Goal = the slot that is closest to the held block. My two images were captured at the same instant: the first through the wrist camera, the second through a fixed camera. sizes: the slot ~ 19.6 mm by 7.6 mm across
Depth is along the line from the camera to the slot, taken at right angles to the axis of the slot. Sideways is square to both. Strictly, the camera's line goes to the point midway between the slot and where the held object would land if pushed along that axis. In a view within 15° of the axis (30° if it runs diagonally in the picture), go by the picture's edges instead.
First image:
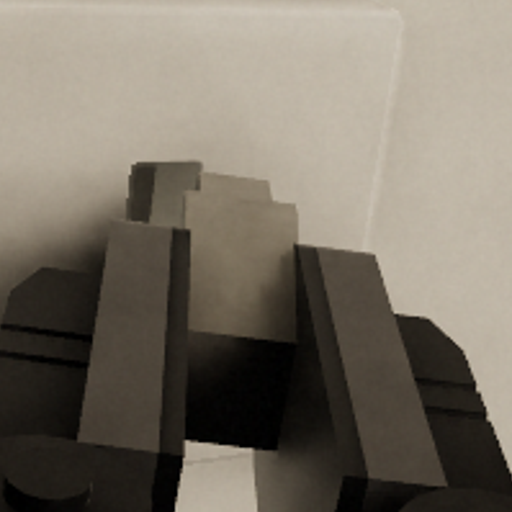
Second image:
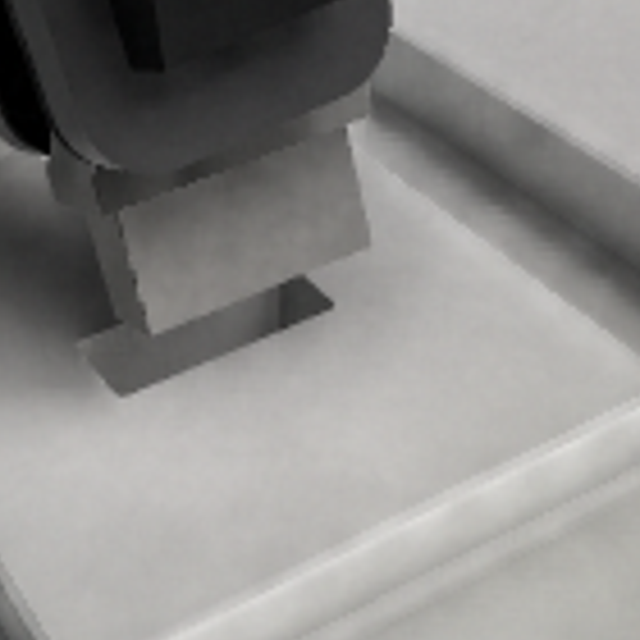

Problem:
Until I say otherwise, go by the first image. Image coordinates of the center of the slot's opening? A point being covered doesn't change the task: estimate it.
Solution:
(156, 256)

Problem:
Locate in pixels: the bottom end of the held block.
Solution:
(218, 265)

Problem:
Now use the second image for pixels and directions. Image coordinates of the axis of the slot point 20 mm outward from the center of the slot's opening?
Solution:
(195, 96)

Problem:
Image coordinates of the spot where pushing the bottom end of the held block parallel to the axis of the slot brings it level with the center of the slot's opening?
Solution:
(244, 344)

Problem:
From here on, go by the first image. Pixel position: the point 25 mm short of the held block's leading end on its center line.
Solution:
(229, 388)

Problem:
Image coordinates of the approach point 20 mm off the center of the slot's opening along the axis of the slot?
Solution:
(250, 345)

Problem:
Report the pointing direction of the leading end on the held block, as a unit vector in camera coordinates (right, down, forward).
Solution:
[-0.02, -0.33, 0.94]

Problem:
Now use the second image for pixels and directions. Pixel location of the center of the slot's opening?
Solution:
(206, 323)

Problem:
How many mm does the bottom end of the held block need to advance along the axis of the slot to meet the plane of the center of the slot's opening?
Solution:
5.9 mm

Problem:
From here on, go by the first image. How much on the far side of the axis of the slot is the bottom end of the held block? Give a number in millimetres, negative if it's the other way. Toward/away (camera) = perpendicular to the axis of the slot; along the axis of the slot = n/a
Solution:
+2.0

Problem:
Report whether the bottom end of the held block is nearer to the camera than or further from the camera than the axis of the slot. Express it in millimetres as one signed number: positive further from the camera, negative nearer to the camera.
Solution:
+2.0

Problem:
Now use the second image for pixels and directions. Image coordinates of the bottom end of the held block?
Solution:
(243, 282)

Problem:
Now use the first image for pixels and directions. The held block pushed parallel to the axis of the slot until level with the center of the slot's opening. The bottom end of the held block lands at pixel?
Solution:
(192, 242)

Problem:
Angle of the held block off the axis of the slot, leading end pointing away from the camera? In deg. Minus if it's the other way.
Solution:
+19

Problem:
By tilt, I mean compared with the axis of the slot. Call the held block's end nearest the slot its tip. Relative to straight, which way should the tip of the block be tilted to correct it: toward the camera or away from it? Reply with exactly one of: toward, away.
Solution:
toward

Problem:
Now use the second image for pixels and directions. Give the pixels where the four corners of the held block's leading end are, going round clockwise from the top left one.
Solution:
(116, 319), (325, 235), (373, 245), (151, 336)

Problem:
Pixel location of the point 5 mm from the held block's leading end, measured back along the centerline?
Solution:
(227, 218)
